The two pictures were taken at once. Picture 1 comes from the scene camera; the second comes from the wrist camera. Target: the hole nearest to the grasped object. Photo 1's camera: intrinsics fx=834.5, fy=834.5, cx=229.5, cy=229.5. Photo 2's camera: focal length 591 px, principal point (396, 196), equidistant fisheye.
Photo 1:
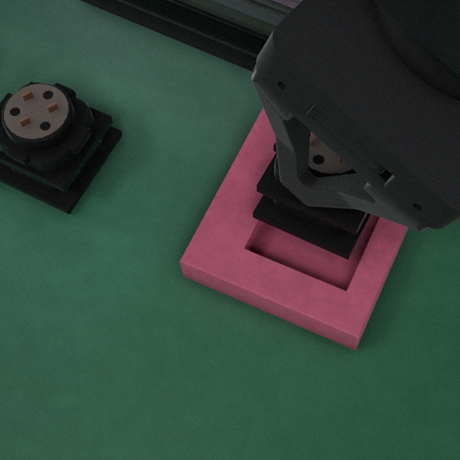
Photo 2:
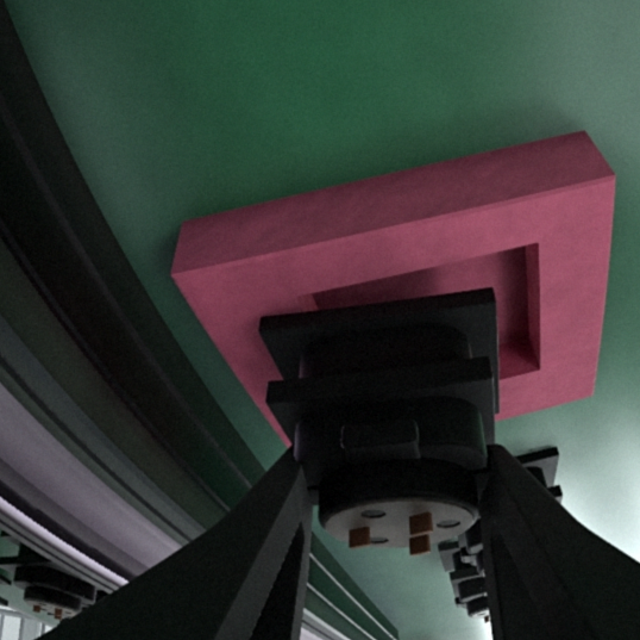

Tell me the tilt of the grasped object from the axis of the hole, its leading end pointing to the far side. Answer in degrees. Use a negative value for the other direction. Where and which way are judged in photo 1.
-4.2
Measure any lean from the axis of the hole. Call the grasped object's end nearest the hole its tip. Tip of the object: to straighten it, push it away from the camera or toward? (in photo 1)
Away
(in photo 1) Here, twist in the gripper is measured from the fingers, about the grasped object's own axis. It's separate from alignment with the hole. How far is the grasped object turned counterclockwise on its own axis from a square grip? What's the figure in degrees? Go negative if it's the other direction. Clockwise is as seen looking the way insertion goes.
9.4
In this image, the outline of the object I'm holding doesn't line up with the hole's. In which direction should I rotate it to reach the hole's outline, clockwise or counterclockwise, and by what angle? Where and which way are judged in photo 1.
Counterclockwise, 2.2°.
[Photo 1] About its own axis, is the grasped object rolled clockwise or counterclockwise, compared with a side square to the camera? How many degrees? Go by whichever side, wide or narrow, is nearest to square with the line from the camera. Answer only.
17.7° clockwise
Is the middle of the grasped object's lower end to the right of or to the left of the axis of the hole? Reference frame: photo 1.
right
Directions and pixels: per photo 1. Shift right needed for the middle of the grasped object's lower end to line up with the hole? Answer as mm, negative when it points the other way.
-1.2
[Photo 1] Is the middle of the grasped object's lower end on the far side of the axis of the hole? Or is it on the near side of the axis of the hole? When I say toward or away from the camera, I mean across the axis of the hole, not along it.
far side
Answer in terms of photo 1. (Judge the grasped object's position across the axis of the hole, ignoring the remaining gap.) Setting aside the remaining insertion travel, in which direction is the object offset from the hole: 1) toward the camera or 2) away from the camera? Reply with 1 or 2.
2
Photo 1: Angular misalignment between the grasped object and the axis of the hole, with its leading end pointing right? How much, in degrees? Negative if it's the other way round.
-1.2
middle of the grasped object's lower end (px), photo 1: (323, 195)
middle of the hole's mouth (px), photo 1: (317, 220)
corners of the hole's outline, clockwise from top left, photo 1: (291, 155), (390, 193), (346, 291), (243, 248)
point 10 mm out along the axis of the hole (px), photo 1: (319, 209)
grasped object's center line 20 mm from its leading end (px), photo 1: (327, 167)
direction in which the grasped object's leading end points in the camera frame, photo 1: [0.02, 0.49, 0.87]
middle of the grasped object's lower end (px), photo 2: (391, 365)
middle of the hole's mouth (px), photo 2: (433, 339)
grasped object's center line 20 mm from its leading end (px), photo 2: (395, 450)
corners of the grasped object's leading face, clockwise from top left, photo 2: (259, 315), (493, 285), (497, 400), (313, 421)
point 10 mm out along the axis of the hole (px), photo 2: (442, 378)
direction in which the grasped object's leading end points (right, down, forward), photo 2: [-0.05, -0.63, 0.78]
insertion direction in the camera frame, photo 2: [-0.12, -0.61, 0.78]
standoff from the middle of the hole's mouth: 2.7 mm
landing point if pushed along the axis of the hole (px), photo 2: (389, 354)
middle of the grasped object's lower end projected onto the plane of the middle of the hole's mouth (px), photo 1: (323, 198)
